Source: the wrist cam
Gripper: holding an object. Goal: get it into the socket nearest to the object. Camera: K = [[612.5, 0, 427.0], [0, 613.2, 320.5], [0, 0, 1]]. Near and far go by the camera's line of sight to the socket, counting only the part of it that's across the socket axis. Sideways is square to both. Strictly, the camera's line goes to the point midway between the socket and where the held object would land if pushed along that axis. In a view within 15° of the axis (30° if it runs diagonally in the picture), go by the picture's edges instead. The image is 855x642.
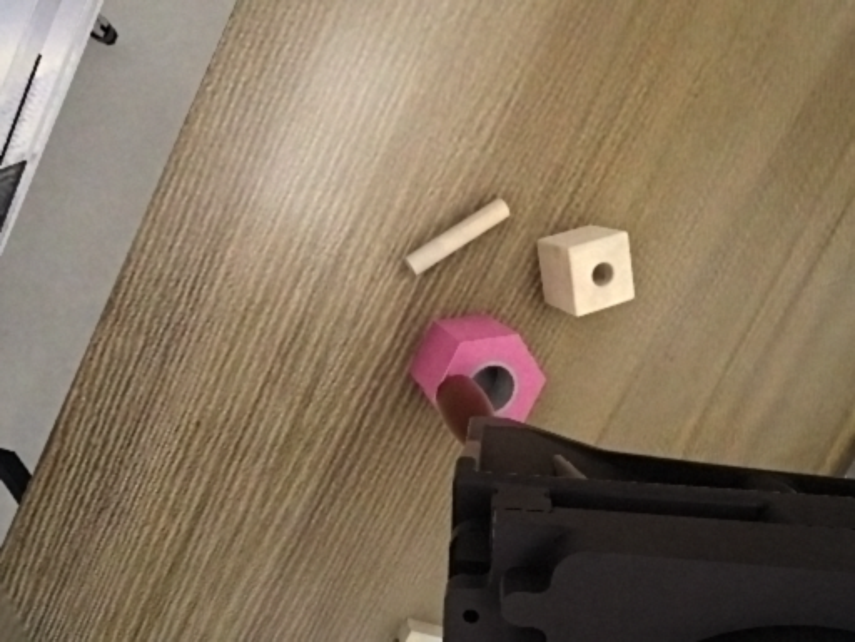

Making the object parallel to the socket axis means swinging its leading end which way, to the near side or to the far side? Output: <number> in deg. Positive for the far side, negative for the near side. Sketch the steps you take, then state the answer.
If it were straight, the object would be seen about 30° from end-on
It's seen about 24° from end-on
Its tail end leans 30 - 24 = 6° to the near side, so its leading end points to the far side
Answer: -6
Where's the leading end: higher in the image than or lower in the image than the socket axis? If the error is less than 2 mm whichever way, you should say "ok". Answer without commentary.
lower
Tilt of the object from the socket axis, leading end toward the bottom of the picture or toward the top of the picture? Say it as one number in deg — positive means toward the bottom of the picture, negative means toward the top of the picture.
-7
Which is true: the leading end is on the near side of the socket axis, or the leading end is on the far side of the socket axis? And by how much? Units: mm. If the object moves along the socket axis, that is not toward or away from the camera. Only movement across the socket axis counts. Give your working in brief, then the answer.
Leading end at (457, 394), socket at (491, 389)
Gap along the axis ≈ 1.5 mm
Pushed straight in, it lands at (455, 393)
Its miss has a component of 23.2 px to the near side
Scale that way ≈ 2.18 px/mm
Offset = 23.2 / 2.18 = 10.6 mm
Answer: near side, 10.6 mm
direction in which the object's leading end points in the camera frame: [-0.14, -0.25, 0.96]
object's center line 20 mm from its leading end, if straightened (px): (476, 414)
